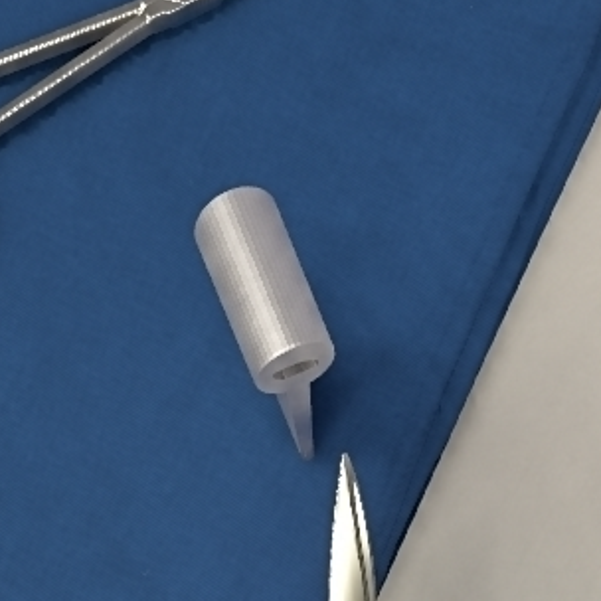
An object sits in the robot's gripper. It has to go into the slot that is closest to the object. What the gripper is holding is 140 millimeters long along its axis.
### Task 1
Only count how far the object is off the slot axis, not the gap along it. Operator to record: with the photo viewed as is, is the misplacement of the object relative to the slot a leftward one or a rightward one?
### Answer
Rightward

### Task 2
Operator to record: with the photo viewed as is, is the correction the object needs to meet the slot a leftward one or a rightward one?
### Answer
Leftward

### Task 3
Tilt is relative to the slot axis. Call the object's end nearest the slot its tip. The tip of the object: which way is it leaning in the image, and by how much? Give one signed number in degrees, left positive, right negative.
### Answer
-20.7°

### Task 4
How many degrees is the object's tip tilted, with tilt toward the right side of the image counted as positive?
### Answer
20.7°

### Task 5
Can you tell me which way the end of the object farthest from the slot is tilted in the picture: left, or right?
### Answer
Left

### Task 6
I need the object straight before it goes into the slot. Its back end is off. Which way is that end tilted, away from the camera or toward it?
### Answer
Away from the camera.

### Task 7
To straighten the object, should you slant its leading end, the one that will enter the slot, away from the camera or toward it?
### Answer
away
